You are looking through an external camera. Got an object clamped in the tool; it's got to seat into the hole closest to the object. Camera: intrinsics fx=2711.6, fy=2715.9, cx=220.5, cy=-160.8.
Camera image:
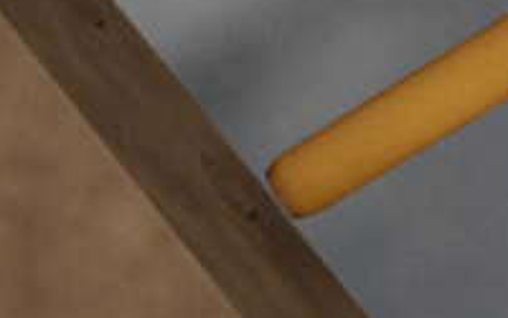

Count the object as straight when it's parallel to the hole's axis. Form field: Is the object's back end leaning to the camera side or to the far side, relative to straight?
The back end leans 5° to the far side.
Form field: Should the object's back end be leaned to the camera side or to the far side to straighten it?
The back end should be leaned 5° to the camera side.
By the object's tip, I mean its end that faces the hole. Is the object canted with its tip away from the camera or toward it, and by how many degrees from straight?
Tip toward the camera, 5°
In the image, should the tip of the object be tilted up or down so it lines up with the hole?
down
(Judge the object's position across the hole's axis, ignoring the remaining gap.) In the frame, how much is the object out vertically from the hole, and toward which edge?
4 mm, toward the bottom edge
